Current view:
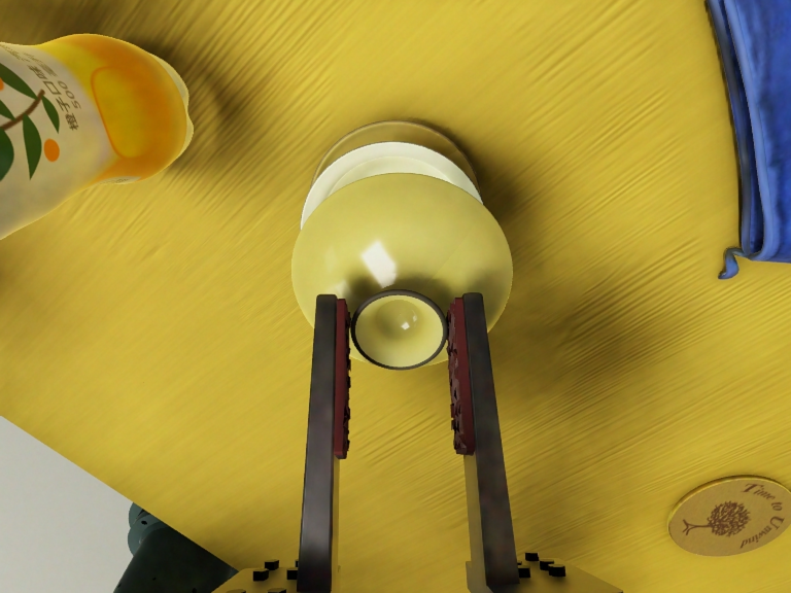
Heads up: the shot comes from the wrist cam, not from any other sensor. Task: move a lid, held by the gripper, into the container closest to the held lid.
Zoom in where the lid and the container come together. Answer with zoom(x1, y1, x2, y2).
zoom(220, 0, 680, 460)
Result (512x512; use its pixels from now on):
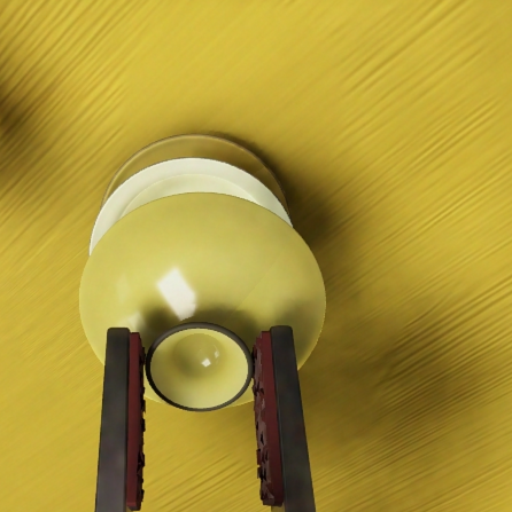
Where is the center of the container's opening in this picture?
(193, 266)
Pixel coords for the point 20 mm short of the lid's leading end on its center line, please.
(199, 347)
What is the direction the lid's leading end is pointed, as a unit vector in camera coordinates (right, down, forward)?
[0.03, -0.51, 0.86]
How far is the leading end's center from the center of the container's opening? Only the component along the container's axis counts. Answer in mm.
65.5 mm
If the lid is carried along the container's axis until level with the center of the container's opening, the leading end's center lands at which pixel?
(205, 245)
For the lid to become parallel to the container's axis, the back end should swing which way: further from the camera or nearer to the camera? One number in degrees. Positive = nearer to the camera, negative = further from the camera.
3
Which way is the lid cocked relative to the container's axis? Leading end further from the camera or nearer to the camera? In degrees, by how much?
3° nearer
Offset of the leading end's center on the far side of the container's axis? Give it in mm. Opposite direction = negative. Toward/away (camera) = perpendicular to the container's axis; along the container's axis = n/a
-9.7
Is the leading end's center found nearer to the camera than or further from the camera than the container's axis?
Nearer
